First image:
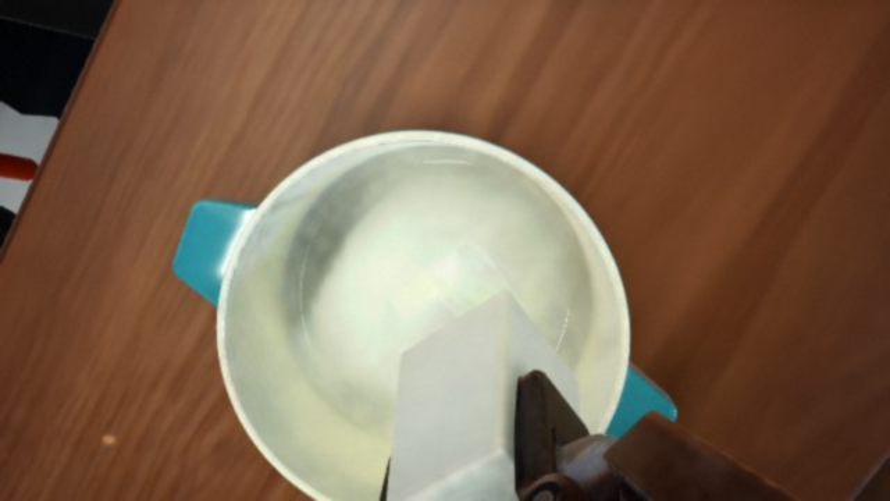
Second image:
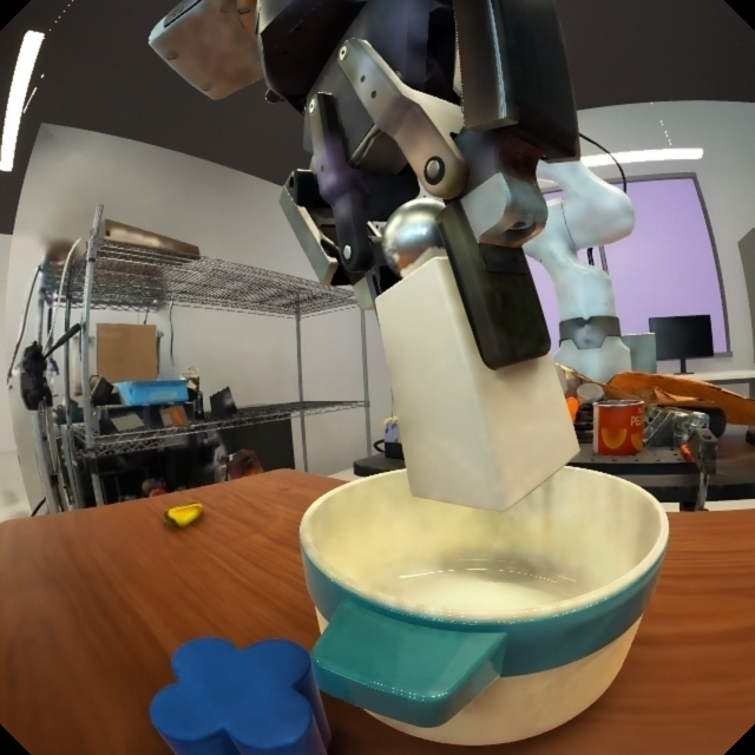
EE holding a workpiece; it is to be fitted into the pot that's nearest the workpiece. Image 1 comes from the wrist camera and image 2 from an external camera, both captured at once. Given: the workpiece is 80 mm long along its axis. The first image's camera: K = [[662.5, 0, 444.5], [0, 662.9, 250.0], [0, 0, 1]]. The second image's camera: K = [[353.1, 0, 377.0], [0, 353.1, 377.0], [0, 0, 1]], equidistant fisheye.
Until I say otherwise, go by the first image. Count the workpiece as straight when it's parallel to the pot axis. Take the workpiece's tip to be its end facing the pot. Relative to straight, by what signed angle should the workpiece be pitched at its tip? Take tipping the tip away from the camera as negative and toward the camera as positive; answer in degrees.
-13°

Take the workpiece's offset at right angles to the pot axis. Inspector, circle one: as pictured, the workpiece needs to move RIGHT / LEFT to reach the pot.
Left

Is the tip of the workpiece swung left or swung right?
It's swung left.
